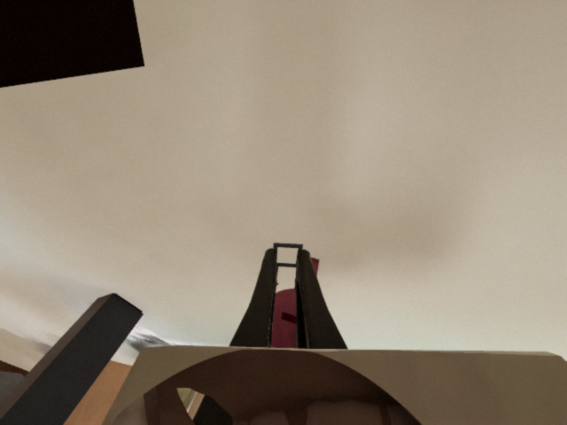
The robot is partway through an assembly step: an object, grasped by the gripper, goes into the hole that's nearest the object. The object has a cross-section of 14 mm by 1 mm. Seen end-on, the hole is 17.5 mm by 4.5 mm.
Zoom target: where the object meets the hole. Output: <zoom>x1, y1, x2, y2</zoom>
<zoom>210, 190, 370, 350</zoom>
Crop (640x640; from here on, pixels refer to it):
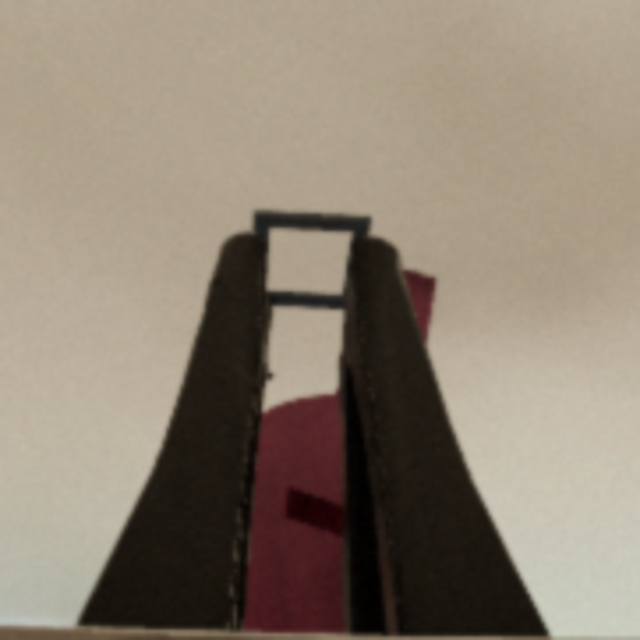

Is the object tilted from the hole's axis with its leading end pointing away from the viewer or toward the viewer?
away

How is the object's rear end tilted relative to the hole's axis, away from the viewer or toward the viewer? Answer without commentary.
toward

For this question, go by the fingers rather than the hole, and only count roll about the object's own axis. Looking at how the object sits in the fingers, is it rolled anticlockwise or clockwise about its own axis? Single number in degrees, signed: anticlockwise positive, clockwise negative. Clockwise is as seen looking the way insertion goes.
-1.1

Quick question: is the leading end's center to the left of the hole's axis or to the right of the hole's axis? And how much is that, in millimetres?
9 mm left

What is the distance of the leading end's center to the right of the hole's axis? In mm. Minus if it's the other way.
-9

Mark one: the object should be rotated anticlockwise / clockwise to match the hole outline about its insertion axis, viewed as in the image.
clockwise

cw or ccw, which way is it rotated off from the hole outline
ccw

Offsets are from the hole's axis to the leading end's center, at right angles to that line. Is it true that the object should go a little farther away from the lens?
No

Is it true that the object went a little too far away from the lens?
Yes
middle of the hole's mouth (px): (340, 520)
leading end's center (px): (303, 304)
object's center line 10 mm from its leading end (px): (307, 260)
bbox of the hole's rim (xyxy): [279, 486, 402, 555]
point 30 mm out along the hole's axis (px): (360, 404)
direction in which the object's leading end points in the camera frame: [-0.05, 0.70, 0.71]
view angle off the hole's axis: 27.1°
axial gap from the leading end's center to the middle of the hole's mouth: 35 mm
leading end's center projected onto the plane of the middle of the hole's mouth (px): (289, 446)
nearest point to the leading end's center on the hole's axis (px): (365, 382)
